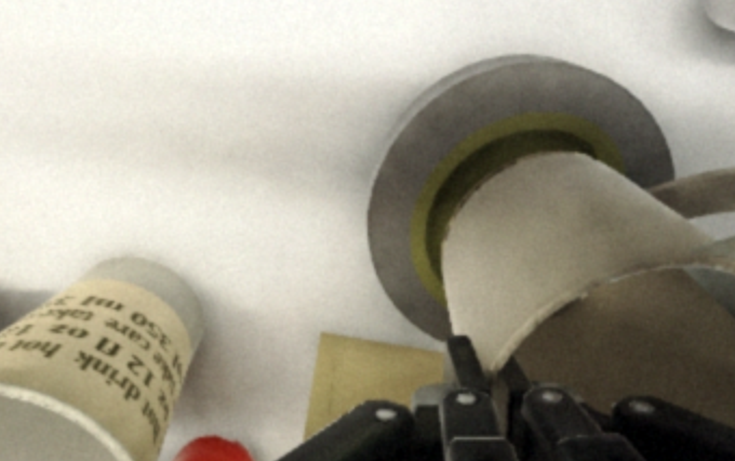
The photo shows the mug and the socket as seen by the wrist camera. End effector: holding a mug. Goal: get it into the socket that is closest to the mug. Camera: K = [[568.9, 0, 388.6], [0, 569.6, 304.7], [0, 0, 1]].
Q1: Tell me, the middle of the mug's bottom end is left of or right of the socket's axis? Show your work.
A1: Leading end at [534, 245], socket at [520, 227]
Gap along the axis ≈ 9.2 mm
Pushed straight in, it lands at [529, 237]
Its miss has a component of 9.7 px right
Scale that way ≈ 2.26 px/mm
Offset = 9.7 / 2.26 = 4.3 mm
Answer: right
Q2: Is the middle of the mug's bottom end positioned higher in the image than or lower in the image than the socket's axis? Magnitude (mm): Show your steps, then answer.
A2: Leading end at [534, 245], socket at [520, 227]
Gap along the axis ≈ 9.2 mm
Pushed straight in, it lands at [529, 237]
Its miss has a component of 9.9 px down in the image
Scale that way ≈ 2.15 px/mm
Offset = 9.9 / 2.15 = 4.6 mm
Answer: 4.6 mm lower
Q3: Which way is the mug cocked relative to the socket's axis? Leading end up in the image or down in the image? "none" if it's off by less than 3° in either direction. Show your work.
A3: Leading end at [534, 245]
50 mm back along its center line: [572, 305]
If it were straight, that would be at [571, 302]
The difference has a component of 3.2 px down in the image
At about 2.54 px/mm, that's 3.2 / 2.54 = 1.3 mm
Its tail end leans asin(1.3 / 50) = 1° that way, so its leading end points up in the image
Answer: none
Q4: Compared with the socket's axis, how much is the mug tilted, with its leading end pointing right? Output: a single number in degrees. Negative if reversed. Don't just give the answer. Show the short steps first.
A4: Leading end at [534, 245]
50 mm back along its center line: [572, 305]
If it were straight, that would be at [571, 302]
The difference has a component of 1.4 px right
At about 2.82 px/mm, that's 1.4 / 2.82 = 0.5 mm
Its tail end leans asin(0.5 / 50) = 1° that way, so its leading end points left
Answer: -1
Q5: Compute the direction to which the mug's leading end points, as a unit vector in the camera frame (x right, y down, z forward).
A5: [-0.04, -0.51, 0.86]
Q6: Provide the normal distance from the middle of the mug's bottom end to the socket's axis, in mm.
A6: 6.3
